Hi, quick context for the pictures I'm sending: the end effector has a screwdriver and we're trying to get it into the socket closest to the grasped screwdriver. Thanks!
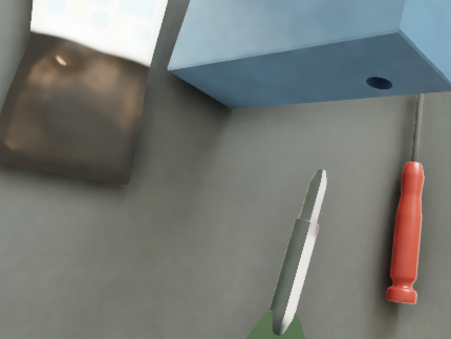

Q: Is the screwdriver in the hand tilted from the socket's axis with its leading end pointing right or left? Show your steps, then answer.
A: Leading end at x=322, y=169
30 mm back along its center line: x=285, y=297
If it were straight, that would be at x=289, y=298
The difference has a component of 4.7 px left
At about 4.56 px/mm, that's 4.7 / 4.56 = 1.0 mm
Its back end leans asin(1.0 / 30) = 2° that way, so its leading end points right
Final answer: right
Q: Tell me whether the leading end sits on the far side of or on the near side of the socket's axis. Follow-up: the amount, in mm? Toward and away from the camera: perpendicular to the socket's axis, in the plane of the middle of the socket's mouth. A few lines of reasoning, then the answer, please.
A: Leading end at x=322, y=169, socket at x=379, y=83
Gap along the axis ≈ 23.6 mm
Pushed straight in, it lands at x=344, y=78
Its miss has a component of 2.8 px to the far side
Scale that way ≈ 1.74 px/mm
Offset = 2.8 / 1.74 = 1.6 mm
Final answer: 1.6 mm to the far side
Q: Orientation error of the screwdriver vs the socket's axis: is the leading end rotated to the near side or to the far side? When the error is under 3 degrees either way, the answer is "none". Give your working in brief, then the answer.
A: If it were straight, the screwdriver would be seen about 75° from end-on
It's seen about 79° from end-on
Its back end leans 79 - 75 = 4° to the far side, so its leading end points to the near side
Final answer: near side
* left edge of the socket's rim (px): x=365, y=80
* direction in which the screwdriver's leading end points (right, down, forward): [0.28, -0.94, 0.20]
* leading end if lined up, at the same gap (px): x=357, y=176
